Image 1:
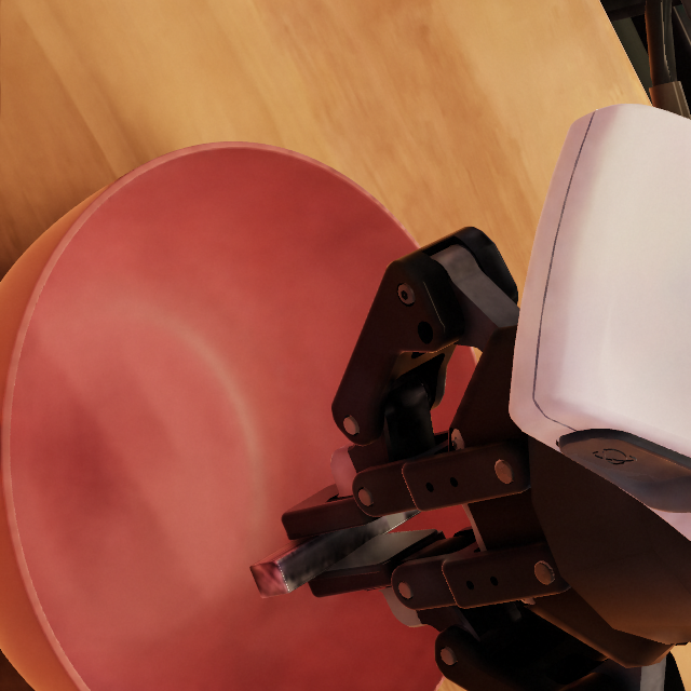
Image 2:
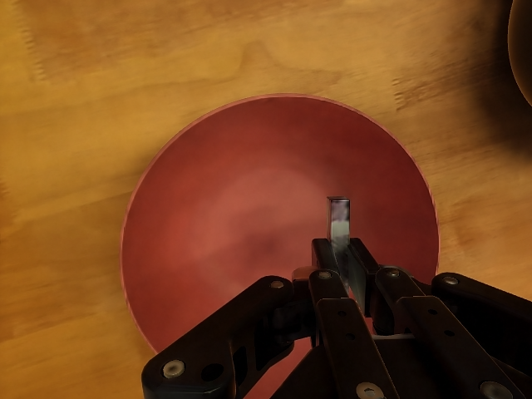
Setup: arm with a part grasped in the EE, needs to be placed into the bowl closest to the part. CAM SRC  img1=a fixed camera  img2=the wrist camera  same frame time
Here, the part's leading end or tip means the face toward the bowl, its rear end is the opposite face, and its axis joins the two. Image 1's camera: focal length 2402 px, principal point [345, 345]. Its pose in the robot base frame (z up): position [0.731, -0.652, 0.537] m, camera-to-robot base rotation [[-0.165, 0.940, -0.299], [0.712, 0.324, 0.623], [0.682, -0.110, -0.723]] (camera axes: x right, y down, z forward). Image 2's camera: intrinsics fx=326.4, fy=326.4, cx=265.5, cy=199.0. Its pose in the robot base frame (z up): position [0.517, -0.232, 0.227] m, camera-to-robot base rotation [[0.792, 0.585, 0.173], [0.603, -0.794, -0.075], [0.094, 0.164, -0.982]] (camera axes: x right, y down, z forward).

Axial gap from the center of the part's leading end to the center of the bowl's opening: 3.2 mm

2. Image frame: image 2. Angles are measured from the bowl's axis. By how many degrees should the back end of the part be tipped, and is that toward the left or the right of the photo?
4°, toward the right.

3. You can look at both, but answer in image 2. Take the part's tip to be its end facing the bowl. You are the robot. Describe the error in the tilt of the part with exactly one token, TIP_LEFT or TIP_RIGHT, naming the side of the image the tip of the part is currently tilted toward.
TIP_RIGHT
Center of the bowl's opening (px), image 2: [287, 262]

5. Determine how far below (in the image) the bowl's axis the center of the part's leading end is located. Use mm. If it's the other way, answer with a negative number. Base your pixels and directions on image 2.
-6.9
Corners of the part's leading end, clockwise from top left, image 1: [247, 566], [388, 482], [401, 513], [261, 599]
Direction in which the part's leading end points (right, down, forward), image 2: [-0.02, -0.15, 0.99]
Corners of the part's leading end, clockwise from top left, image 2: [326, 196], [344, 195], [343, 301], [326, 302]
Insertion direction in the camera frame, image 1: [-0.68, 0.11, 0.72]
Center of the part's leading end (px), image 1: [326, 539]
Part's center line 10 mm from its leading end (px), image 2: [340, 256]
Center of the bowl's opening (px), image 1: [273, 462]
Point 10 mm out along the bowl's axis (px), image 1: [298, 459]
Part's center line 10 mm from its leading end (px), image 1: [352, 534]
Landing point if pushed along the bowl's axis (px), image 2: [333, 248]
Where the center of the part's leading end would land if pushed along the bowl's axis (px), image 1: [318, 539]
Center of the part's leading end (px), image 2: [335, 250]
